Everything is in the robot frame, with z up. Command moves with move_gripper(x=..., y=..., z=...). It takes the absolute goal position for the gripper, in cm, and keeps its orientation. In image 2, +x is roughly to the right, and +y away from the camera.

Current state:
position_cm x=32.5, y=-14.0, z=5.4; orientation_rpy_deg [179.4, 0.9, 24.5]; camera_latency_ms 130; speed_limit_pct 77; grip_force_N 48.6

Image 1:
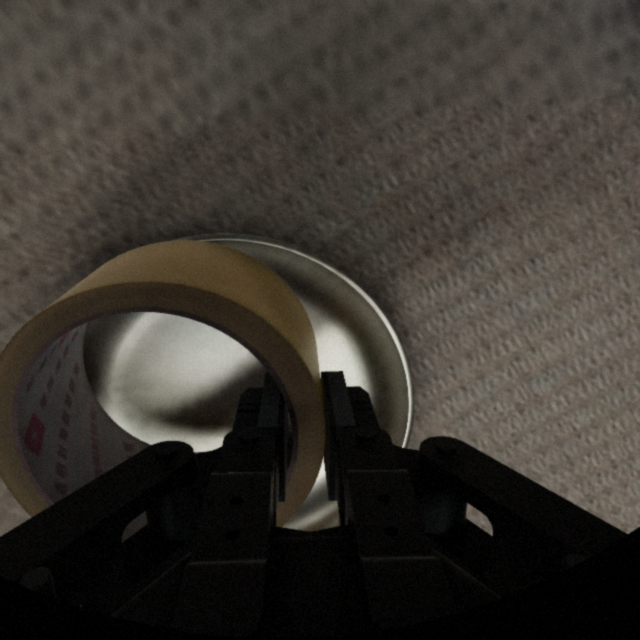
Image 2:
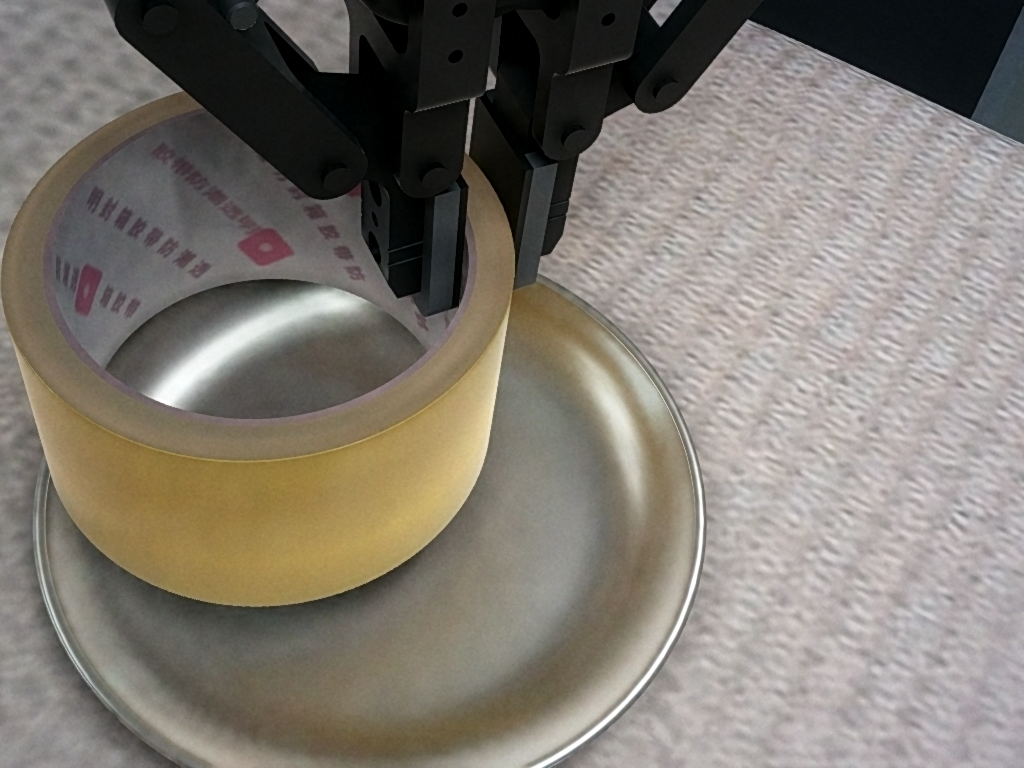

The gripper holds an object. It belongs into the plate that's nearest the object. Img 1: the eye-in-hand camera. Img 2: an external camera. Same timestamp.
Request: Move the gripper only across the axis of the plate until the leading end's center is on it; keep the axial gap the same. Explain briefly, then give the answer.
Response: Now at x=32.5, y=-14.0, z=5.4
Move by x=2.3, y=-1.5, z=0.0
x: 32.5 + 2.3 = 34.8
y: -14.0 - 1.5 = -15.5
z: 5.4 + 0.0 = 5.4
Answer: move_gripper(x=34.8, y=-15.5, z=5.4)
